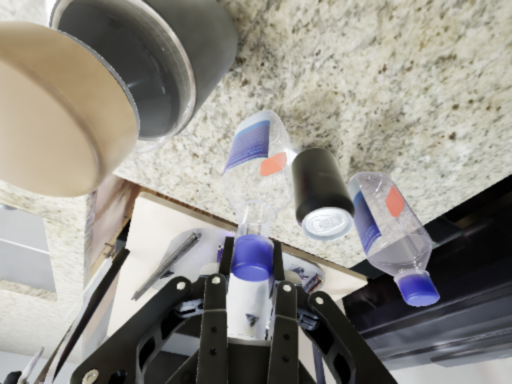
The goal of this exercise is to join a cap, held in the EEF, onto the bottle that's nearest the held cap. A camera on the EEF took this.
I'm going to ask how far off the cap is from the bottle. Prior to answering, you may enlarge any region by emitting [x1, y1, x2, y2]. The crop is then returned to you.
[210, 200, 310, 300]
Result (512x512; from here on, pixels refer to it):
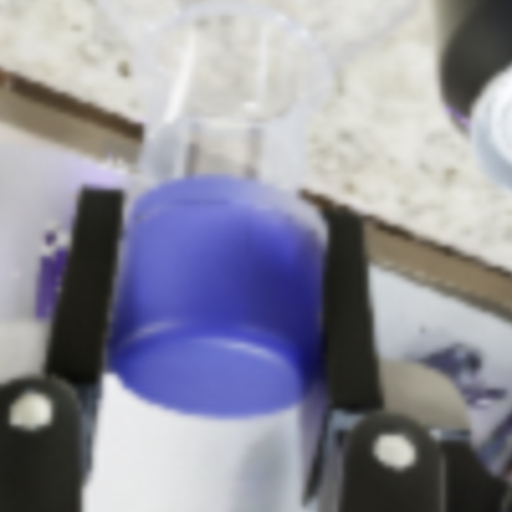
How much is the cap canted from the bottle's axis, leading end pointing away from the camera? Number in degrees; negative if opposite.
-5.1
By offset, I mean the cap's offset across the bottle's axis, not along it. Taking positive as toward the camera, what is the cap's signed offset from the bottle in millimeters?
-7.1 mm
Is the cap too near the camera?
No
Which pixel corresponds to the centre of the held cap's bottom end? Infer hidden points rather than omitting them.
x=226, y=230
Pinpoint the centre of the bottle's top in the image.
x=223, y=167
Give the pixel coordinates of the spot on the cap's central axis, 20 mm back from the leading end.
x=214, y=358
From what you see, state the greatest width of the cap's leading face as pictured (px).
203 px
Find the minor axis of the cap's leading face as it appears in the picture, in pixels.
105 px
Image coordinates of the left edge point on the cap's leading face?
x=125, y=220
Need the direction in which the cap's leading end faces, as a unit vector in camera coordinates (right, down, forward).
[0.08, -0.72, 0.69]
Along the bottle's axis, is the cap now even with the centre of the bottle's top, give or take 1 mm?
No
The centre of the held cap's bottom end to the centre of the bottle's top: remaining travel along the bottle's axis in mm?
6.2 mm
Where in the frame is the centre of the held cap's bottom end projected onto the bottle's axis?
x=220, y=201
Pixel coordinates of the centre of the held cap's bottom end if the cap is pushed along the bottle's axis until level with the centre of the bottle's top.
x=229, y=196
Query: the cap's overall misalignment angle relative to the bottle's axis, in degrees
5.1 degrees
